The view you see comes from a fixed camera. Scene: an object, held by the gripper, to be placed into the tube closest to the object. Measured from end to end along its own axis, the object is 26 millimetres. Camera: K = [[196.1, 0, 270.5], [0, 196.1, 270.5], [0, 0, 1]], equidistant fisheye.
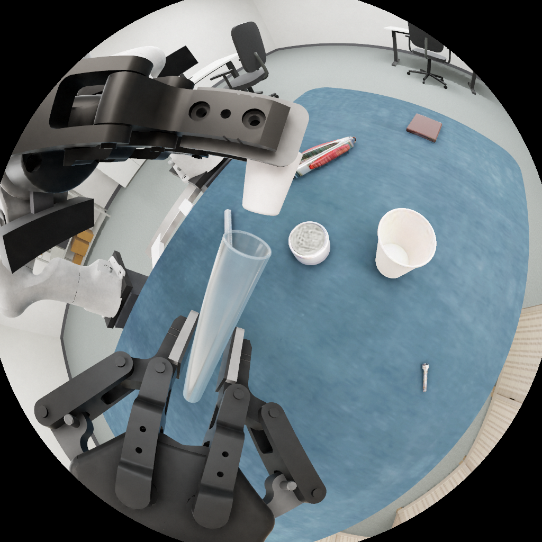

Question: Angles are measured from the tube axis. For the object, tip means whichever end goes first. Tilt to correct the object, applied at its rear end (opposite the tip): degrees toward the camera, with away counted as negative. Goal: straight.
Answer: 5°
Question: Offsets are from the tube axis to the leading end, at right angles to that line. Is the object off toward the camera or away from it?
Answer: away
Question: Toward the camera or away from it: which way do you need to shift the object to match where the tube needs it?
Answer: Toward
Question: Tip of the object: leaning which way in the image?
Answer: Right
